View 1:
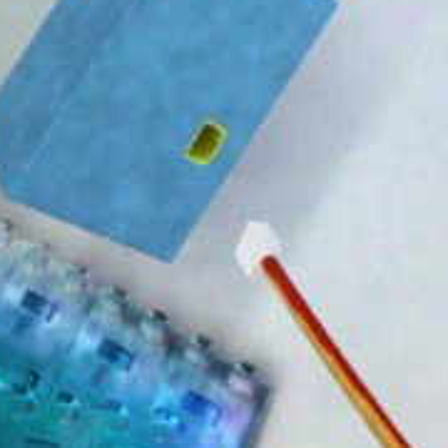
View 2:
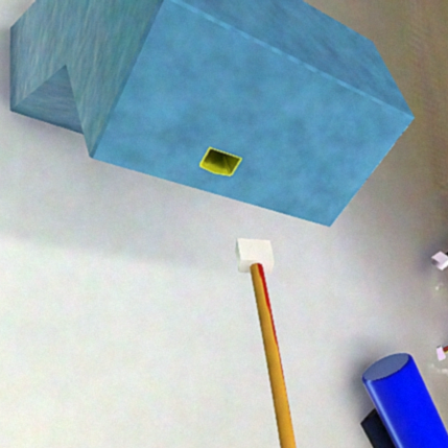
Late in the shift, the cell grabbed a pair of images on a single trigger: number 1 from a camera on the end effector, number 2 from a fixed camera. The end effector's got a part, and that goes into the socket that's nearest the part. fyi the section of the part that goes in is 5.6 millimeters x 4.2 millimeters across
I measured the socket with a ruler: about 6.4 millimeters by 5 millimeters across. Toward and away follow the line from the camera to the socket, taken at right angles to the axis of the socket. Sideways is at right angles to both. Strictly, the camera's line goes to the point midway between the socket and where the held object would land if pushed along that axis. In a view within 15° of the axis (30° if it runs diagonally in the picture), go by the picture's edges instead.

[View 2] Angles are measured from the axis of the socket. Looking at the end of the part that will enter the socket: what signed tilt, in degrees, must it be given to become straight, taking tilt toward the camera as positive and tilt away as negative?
8°

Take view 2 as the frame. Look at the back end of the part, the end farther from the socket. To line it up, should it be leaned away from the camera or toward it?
Away

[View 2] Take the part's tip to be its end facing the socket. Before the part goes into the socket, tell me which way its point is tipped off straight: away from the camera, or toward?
Away

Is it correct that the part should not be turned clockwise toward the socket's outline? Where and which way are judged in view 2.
No

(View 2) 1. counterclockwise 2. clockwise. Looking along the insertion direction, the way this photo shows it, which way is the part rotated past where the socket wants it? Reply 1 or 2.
1

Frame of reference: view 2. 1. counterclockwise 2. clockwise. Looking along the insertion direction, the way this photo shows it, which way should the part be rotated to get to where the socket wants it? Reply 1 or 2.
2

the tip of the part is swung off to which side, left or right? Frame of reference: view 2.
right

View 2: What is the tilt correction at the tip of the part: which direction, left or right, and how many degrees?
Left, 5°

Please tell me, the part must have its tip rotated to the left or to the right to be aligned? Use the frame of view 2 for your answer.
To the left.

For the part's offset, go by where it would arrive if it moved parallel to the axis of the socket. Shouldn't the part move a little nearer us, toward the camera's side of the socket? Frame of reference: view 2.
No
